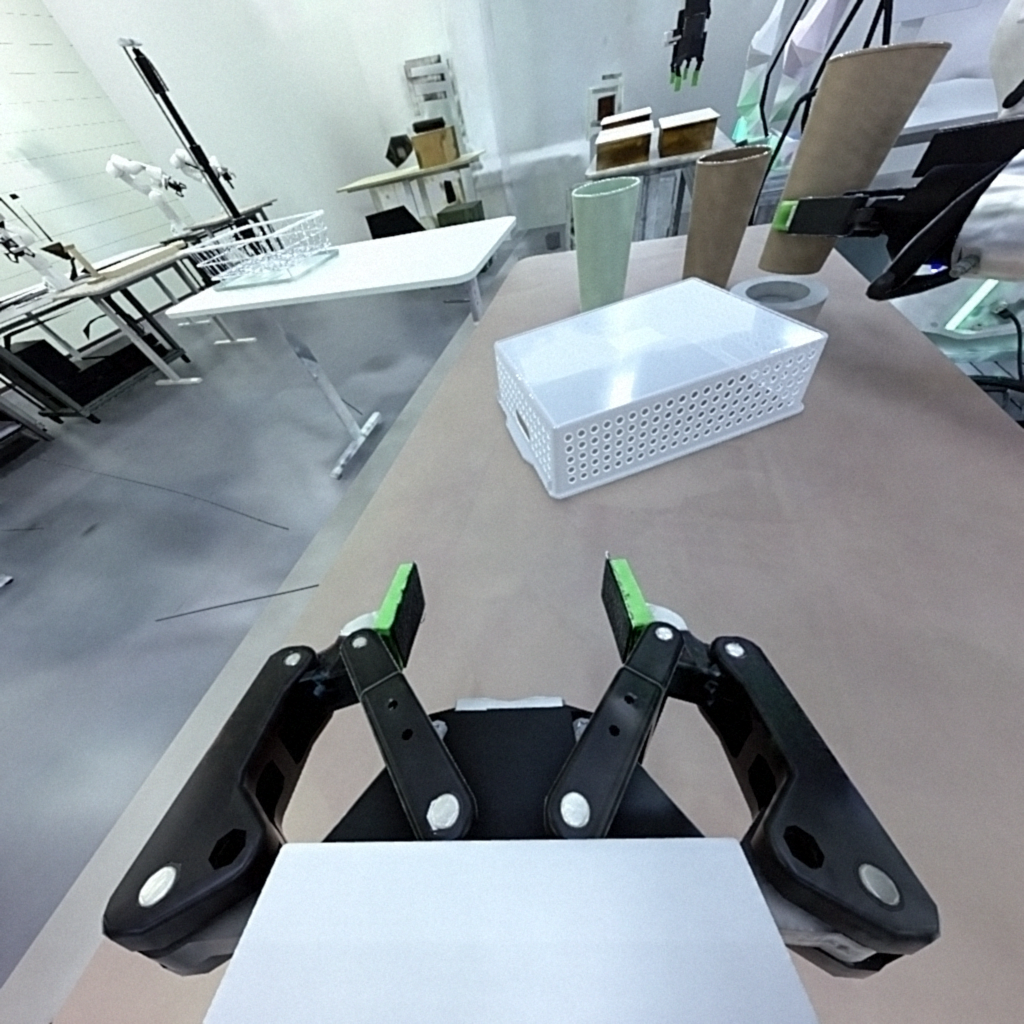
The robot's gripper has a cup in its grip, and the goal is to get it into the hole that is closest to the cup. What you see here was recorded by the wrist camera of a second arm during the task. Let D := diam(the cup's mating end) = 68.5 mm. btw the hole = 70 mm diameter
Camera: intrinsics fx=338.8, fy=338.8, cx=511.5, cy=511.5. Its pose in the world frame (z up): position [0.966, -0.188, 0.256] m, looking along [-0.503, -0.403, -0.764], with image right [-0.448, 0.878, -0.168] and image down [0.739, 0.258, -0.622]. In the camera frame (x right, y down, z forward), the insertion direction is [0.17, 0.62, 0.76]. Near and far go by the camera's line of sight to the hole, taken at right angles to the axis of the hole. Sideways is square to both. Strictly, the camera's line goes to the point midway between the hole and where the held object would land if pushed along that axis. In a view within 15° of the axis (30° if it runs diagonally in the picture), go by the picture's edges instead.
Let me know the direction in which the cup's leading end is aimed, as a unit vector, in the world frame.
[0.15, -0.08, -0.99]

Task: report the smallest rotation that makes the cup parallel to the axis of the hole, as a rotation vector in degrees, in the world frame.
[5, 8, 0]

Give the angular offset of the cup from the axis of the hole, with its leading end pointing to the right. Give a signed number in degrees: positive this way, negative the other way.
-4

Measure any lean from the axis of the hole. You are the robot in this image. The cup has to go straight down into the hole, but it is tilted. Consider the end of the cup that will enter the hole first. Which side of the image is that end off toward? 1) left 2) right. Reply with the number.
1

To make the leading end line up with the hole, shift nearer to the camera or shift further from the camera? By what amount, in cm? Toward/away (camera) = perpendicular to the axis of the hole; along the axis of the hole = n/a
Hard to tell from this view: probably between 0.40 cm nearer and 0.90 cm further. A closer look or another angle would help.

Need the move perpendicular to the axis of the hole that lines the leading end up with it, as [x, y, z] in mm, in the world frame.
[2.0, -2.2, 0.0]

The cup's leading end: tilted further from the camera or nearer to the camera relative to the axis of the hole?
nearer

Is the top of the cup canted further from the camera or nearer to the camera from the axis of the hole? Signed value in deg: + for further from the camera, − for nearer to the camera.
+9

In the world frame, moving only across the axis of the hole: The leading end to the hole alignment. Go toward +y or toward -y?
-y

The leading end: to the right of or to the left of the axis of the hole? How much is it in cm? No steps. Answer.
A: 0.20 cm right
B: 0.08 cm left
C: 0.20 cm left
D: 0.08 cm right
A

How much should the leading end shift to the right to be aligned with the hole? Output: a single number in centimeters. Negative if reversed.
-0.20
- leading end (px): [787, 269]
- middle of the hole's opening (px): [776, 291]
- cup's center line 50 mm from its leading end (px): [811, 215]
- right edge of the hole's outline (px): [810, 292]
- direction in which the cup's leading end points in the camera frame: [0.03, 0.70, 0.71]
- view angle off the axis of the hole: 70°
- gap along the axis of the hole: 2.33 cm
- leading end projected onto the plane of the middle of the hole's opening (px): [779, 290]
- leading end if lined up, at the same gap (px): [785, 270]
